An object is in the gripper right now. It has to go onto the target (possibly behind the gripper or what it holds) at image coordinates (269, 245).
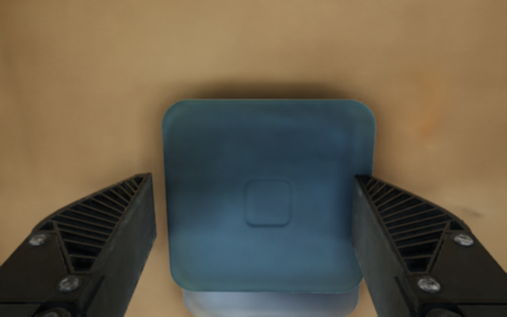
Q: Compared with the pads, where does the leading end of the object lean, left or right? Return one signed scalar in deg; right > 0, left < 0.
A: 0
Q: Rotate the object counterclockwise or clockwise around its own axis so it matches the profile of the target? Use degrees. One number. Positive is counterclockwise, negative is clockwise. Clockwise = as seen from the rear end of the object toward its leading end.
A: 1
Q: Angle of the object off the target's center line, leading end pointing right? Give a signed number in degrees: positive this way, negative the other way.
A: -1
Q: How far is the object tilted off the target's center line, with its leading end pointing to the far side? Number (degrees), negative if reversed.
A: 5
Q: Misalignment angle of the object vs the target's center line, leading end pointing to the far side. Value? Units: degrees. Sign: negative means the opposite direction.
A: 5
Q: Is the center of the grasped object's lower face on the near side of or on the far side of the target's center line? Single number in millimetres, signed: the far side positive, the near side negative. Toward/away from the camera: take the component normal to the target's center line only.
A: -23
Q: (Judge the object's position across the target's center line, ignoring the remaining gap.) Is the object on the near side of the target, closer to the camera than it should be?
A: Yes
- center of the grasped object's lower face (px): x=267, y=200
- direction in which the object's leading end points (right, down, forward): [0.01, -0.27, 0.96]
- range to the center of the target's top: 18.1 cm
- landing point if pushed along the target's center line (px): x=267, y=193
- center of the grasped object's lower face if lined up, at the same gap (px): x=269, y=253
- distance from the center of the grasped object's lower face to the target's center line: 23 mm
